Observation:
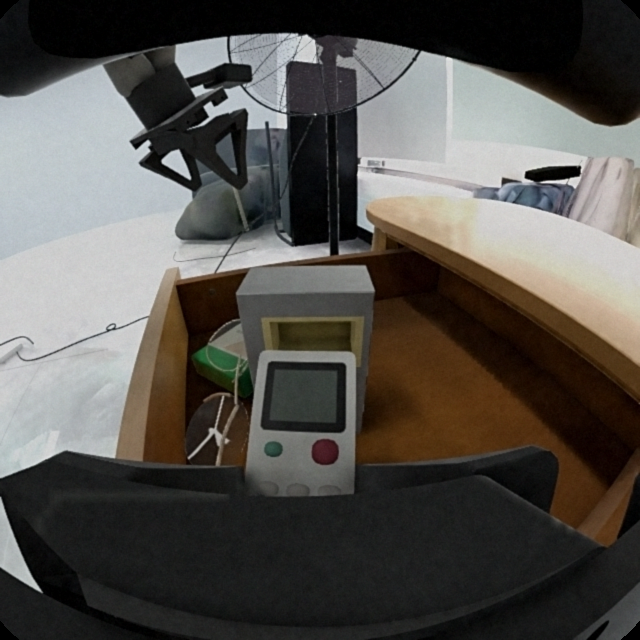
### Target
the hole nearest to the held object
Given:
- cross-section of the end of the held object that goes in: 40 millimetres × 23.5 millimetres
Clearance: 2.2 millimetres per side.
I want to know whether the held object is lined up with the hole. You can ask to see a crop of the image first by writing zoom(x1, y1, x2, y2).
zoom(170, 280, 450, 560)
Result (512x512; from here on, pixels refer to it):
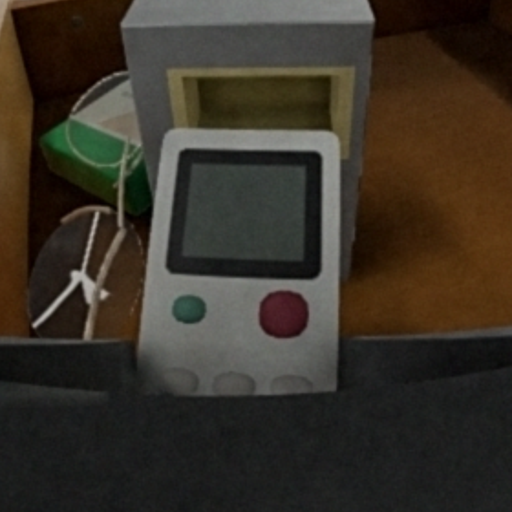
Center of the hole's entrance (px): (261, 116)
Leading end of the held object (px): (254, 151)
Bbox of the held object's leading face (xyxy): [166, 128, 337, 170]
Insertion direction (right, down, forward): [0.01, -0.51, 0.86]
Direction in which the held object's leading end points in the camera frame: [0.04, -0.84, 0.54]
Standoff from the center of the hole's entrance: 26.1 mm
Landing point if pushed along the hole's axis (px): (258, 93)
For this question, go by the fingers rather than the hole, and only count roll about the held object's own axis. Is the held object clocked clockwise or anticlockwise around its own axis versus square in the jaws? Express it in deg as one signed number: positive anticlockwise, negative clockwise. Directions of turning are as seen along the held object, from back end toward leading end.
7
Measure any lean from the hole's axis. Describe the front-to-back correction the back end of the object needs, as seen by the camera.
Leaning toward the camera
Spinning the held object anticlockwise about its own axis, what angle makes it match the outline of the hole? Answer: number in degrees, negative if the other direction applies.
-1
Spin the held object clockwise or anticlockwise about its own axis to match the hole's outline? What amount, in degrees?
Clockwise, 1°
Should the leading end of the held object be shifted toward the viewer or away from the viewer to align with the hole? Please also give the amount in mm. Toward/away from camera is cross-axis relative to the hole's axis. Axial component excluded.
Away, 7.9 mm
